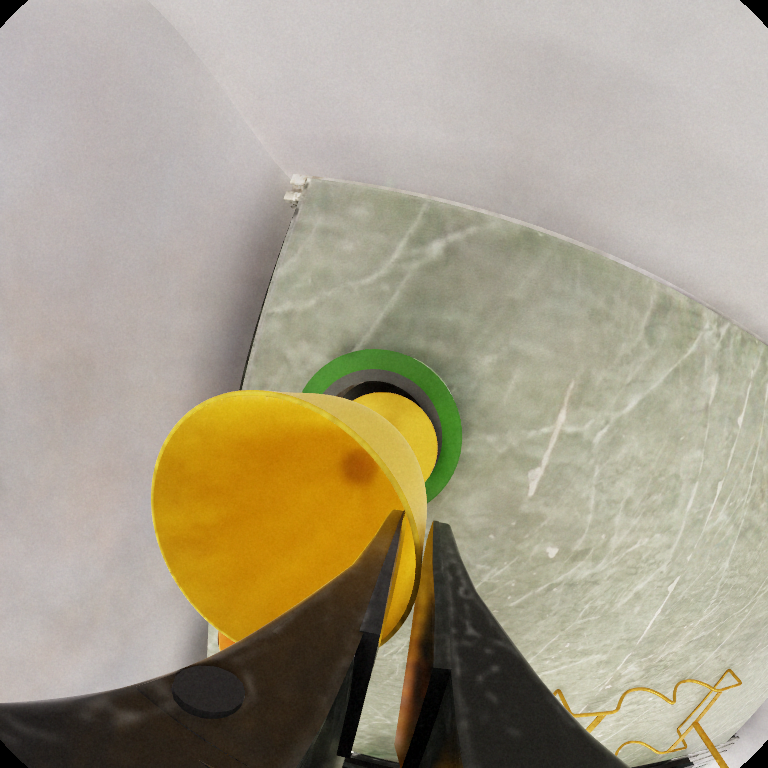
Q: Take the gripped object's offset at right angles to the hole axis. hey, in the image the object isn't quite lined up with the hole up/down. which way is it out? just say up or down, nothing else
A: down
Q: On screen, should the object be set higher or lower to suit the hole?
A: higher
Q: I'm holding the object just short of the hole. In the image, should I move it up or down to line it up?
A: up
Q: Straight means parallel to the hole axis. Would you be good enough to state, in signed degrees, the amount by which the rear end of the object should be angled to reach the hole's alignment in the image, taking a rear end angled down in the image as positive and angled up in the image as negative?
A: +3°
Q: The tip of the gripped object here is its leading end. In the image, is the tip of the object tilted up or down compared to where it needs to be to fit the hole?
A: down
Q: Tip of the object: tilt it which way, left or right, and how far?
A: 2° to the left
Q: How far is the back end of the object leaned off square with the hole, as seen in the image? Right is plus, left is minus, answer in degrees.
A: -2°
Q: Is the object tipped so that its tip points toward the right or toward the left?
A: Its tip points toward the right.
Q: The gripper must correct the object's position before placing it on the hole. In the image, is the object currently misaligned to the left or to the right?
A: To the right
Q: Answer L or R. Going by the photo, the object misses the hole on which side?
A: R
